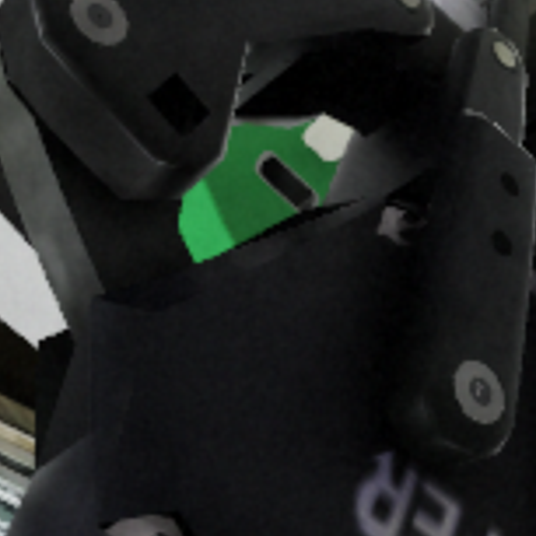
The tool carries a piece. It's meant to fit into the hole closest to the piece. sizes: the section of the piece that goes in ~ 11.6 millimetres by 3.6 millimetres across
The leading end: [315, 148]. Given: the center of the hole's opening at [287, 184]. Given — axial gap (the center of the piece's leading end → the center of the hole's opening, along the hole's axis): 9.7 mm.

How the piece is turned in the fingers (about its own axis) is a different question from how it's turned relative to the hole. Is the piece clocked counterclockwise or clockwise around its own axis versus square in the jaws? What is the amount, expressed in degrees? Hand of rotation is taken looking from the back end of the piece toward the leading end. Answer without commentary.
5° clockwise
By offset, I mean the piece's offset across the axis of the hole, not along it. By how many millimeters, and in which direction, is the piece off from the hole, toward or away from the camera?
5.4 mm away from the camera
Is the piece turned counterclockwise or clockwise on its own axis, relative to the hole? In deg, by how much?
2° counterclockwise
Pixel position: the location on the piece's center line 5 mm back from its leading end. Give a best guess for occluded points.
[328, 138]
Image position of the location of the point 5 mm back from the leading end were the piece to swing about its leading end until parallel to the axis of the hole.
[328, 138]
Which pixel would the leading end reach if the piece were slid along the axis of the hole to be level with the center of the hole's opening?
[292, 166]
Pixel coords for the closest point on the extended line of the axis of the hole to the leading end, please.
[311, 166]
